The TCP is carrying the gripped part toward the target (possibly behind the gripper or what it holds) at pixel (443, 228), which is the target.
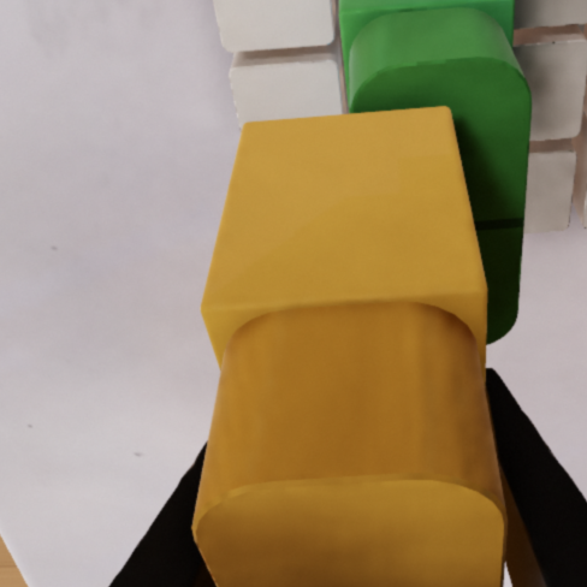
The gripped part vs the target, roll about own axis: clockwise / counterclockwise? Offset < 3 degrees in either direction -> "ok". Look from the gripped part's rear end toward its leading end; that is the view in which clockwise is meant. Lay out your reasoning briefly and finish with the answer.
Across its leading end, its midline runs from [277, 281] to [453, 268]
Matched to the target, that would run from [277, 280] to [453, 269]
So it's rolled about 1° counterclockwise
So: ok
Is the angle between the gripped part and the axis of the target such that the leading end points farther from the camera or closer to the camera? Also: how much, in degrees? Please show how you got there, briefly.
If it were straight, the gripped part would be seen about 40° from end-on
It's seen about 42° from end-on
Its rear end leans 42 - 40 = 2° farther from the camera, so its leading end points closer to the camera
So: closer, 2 degrees
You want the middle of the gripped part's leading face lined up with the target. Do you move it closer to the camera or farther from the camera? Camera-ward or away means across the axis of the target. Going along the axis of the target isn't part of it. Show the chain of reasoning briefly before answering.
Leading end at [365, 275], target at [443, 228]
Gap along the axis ≈ 4.8 mm
Pushed straight on, it lands at [364, 257]
Its miss has a component of 20.6 px farther from the camera
Scale that way ≈ 4.65 px/mm
Offset = 20.6 / 4.65 = 4.4 mm
So: closer
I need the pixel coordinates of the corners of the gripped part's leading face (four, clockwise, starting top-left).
[241, 121], [450, 104], [455, 387], [304, 396]
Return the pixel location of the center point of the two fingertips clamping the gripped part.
[366, 377]
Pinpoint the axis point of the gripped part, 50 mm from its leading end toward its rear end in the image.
[368, 570]
